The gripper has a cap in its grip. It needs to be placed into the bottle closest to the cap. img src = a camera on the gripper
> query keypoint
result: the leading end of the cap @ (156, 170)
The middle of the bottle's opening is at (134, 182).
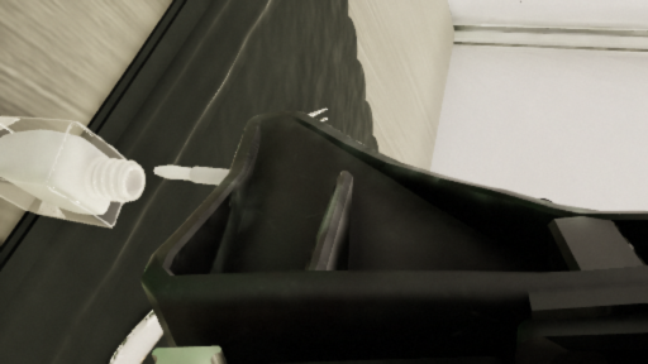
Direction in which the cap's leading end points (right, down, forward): [-0.93, -0.09, 0.35]
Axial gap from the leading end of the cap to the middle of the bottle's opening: 5.2 mm
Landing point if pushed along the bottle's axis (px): (140, 168)
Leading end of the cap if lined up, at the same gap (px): (150, 184)
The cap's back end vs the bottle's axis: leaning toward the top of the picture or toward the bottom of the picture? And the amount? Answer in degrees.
Up, 1°
